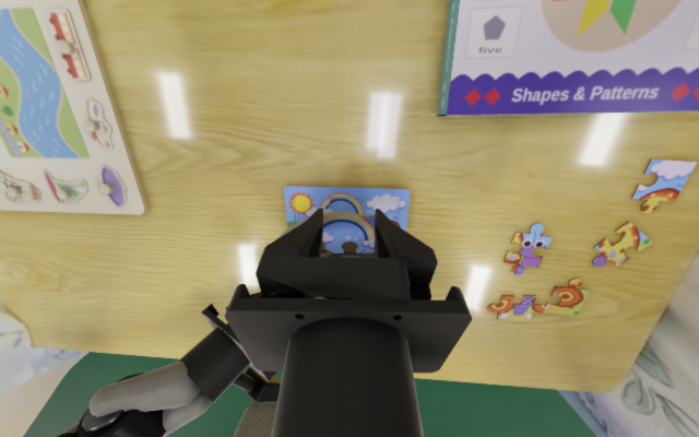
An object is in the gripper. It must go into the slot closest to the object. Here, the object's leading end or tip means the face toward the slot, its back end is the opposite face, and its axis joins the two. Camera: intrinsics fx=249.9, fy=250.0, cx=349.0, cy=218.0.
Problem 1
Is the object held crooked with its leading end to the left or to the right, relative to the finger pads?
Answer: right

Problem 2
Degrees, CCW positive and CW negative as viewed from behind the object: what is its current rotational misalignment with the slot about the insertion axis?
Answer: 6°

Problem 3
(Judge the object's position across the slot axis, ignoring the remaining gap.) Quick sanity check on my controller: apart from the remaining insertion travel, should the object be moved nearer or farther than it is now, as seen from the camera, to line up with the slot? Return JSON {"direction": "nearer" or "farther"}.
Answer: {"direction": "farther"}
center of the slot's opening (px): [336, 252]
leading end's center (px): [349, 252]
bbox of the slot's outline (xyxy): [296, 247, 378, 257]
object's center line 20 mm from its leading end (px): [349, 236]
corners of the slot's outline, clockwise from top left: [297, 247], [378, 253], [378, 257], [296, 251]
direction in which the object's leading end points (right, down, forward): [0.02, 0.77, 0.64]
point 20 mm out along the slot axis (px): [335, 236]
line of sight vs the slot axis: 44°
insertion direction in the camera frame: [0.01, 0.78, 0.63]
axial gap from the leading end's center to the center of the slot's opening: 2.2 mm
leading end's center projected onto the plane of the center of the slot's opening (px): [349, 254]
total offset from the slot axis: 12.1 mm
